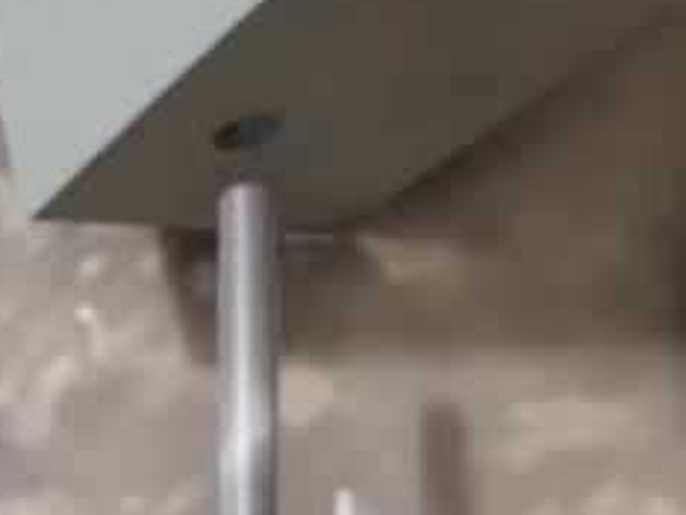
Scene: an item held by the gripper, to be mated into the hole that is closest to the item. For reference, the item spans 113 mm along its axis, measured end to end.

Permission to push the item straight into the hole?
No. Swing the item's tail end 13.7° to the right and 2.8° away from the viewer, pivoting on its leading end. Shift the item 1.4 mm to the right and 5.2 mm away from the viewer. Then push it straight in.
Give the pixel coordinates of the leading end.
(246, 189)
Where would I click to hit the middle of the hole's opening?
(246, 132)
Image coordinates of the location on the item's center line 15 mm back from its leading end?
(249, 358)
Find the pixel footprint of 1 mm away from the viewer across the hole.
4.8
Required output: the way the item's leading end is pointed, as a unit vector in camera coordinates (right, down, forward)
[-0.03, -0.97, 0.26]
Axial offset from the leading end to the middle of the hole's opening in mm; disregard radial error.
7.7 mm
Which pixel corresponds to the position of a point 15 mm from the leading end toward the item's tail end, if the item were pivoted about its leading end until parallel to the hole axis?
(294, 353)
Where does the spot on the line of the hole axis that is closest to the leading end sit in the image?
(269, 208)
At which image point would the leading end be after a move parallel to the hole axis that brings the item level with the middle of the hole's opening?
(223, 111)
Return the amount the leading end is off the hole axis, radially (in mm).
5.4
